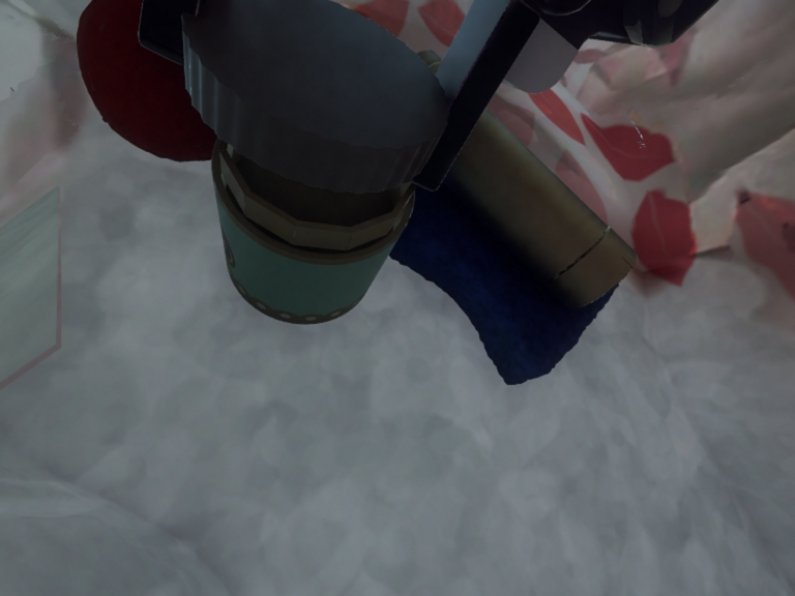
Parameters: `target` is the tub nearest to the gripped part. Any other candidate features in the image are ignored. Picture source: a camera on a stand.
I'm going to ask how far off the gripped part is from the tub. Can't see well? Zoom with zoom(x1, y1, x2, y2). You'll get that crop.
zoom(100, 0, 540, 440)
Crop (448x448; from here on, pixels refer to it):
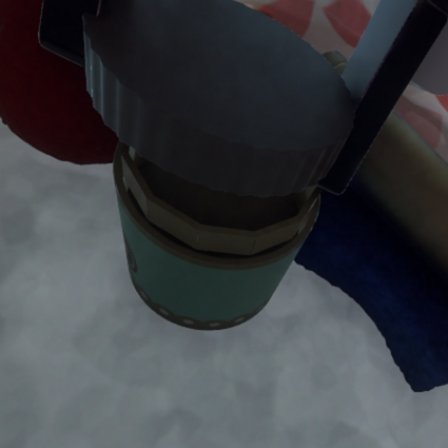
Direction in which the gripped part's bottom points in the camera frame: [-0.37, 0.52, 0.77]
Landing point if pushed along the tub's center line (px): (220, 133)
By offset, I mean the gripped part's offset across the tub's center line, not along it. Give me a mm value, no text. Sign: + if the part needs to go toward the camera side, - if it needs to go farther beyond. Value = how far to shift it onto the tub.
4.2
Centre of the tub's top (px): (230, 151)
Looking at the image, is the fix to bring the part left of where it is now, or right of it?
The fix is to bring it right.
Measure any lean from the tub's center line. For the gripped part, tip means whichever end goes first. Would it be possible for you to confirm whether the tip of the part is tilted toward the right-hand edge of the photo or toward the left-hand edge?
It is tilted toward the left-hand edge.
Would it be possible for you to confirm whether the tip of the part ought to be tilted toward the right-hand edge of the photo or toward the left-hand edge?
It ought to be tilted toward the right-hand edge.
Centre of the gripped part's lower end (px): (224, 108)
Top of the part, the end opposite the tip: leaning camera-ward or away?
Away
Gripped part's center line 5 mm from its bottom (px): (230, 84)
